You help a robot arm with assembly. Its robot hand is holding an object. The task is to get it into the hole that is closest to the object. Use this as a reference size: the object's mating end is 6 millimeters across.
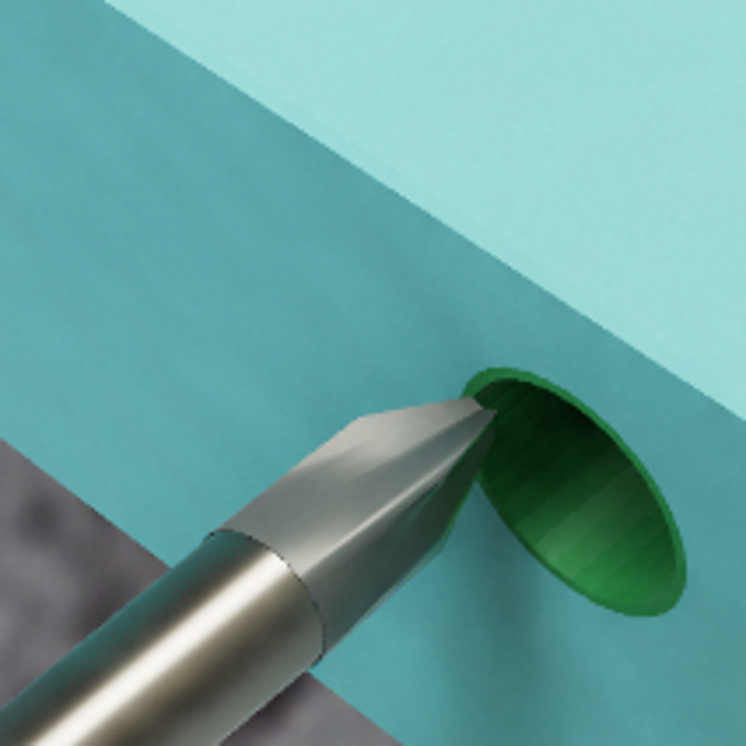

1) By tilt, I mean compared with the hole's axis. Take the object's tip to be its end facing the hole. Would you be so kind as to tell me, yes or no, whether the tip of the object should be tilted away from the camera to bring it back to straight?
No
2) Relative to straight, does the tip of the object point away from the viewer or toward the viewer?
away
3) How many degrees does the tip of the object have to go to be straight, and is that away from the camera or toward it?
7°, toward the camera
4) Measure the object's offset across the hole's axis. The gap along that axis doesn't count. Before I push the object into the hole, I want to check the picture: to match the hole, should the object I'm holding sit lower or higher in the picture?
lower
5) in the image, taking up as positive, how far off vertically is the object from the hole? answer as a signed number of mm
+4.2 mm
